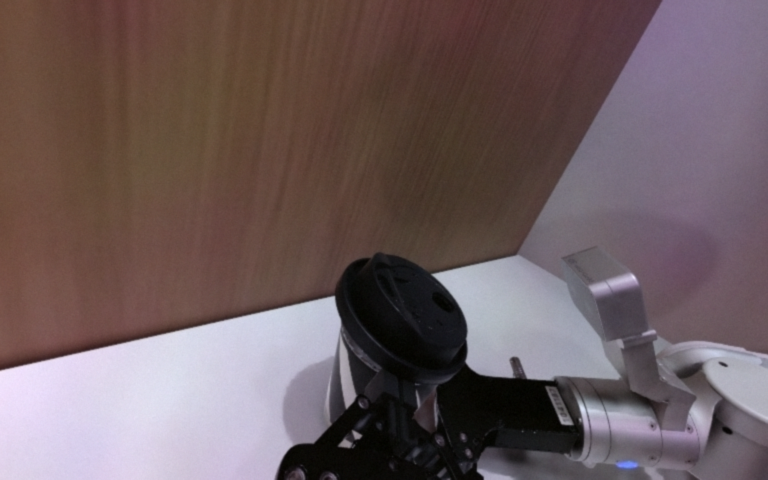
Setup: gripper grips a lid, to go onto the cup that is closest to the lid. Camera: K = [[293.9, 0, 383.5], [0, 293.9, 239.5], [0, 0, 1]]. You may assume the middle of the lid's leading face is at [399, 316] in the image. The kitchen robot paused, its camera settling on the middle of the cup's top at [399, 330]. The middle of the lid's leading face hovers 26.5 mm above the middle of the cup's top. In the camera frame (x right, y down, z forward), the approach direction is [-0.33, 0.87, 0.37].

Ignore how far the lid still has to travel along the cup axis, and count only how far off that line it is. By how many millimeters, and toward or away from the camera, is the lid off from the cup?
23.2 mm toward the camera.
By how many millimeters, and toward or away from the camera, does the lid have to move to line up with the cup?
23.2 mm away from the camera.
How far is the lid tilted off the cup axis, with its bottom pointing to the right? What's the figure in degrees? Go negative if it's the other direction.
-12.2
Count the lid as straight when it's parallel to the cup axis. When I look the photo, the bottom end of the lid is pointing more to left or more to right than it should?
left
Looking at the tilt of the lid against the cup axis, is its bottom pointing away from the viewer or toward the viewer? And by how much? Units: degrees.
0.6° away
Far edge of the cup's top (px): [412, 302]
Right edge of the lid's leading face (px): [459, 361]
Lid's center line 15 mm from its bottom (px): [413, 300]
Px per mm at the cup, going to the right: 1.4
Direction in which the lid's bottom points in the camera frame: [-0.51, 0.76, 0.40]
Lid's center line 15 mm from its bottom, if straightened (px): [408, 297]
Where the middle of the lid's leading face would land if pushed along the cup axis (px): [385, 347]
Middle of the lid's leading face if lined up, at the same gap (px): [413, 301]
